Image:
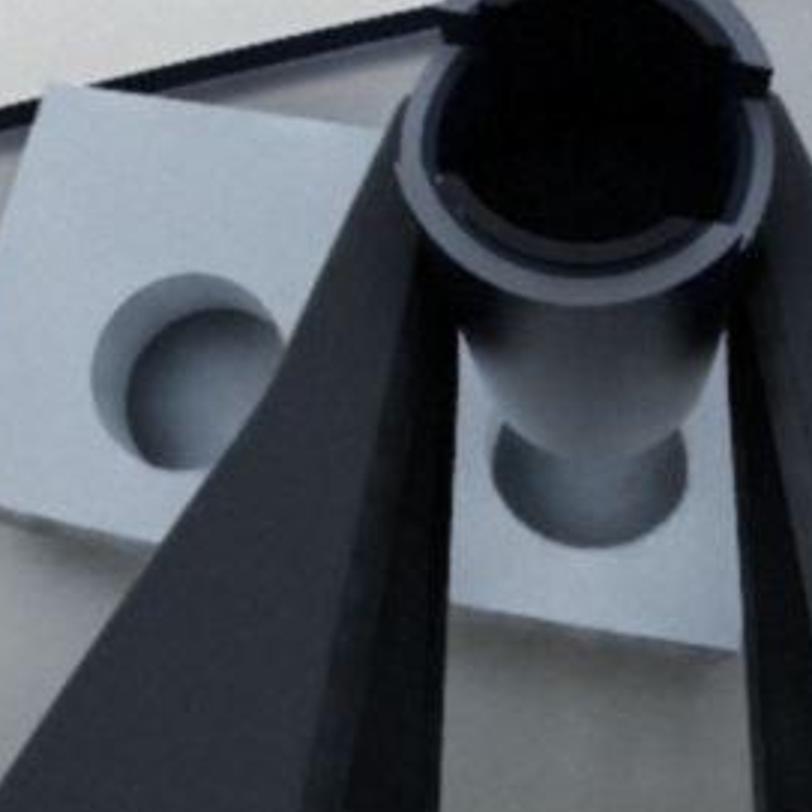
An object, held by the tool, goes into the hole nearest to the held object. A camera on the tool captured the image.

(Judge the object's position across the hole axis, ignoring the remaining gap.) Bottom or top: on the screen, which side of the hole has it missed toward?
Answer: top
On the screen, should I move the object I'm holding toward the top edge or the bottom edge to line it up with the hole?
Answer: bottom
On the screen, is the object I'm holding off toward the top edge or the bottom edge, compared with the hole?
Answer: top
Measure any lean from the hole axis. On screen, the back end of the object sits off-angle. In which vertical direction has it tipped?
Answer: Down
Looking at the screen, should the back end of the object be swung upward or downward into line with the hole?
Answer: upward
